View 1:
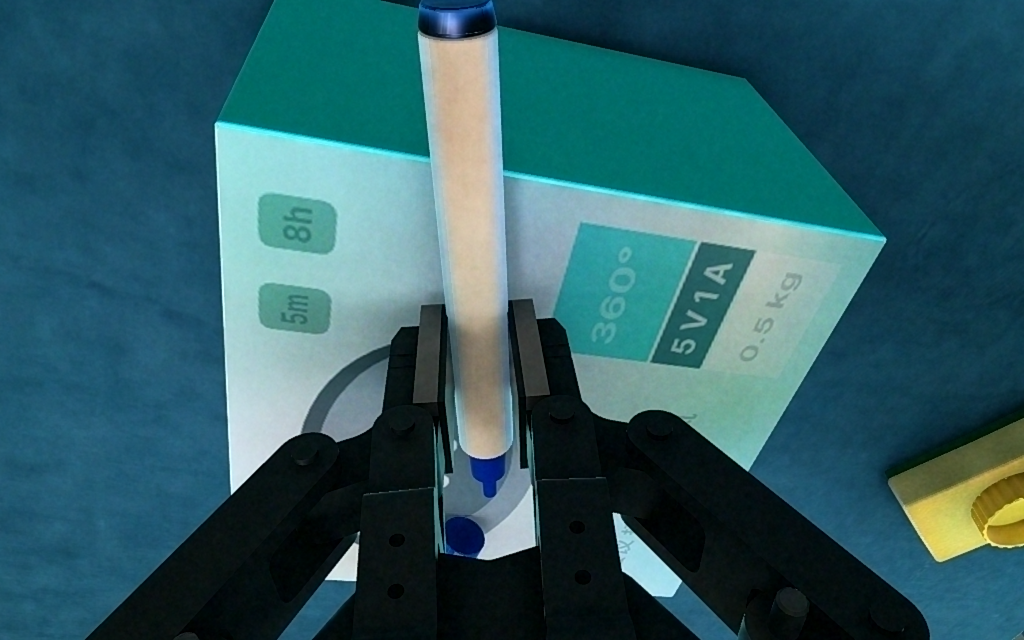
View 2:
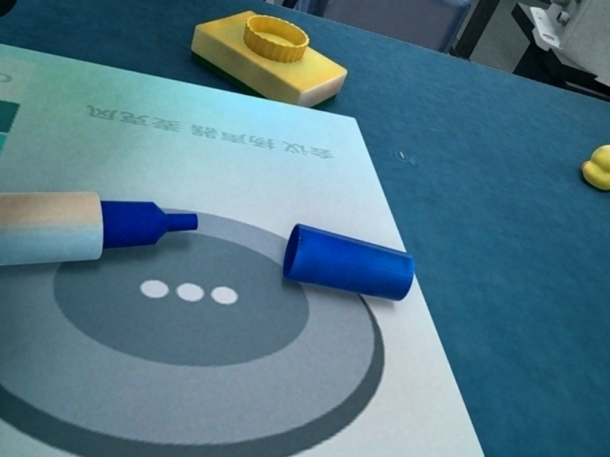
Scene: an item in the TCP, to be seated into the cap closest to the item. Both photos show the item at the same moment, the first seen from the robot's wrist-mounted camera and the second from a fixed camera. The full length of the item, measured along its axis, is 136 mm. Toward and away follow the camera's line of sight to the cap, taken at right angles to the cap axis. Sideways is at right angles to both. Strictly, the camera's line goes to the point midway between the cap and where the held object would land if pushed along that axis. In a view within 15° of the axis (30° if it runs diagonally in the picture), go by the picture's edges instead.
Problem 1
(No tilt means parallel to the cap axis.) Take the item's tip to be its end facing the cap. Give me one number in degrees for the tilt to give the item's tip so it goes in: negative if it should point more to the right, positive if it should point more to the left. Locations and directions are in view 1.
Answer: +20°
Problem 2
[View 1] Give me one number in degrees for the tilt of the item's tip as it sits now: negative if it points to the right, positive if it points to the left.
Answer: -20°
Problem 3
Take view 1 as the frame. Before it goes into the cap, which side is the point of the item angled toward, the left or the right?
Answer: It's angled toward the right.
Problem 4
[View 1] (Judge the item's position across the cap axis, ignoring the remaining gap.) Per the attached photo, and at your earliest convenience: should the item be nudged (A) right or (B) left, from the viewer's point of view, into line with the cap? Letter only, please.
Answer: B
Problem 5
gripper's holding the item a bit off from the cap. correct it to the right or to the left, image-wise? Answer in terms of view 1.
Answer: to the left
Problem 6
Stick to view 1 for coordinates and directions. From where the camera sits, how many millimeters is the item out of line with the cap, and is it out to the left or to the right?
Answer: 0.9 mm, to the right
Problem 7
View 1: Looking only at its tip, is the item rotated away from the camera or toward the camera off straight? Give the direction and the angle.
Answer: Away from the camera, 9°
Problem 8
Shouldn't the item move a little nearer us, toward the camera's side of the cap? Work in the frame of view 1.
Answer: No
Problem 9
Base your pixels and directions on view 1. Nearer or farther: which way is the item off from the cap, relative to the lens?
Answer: Nearer
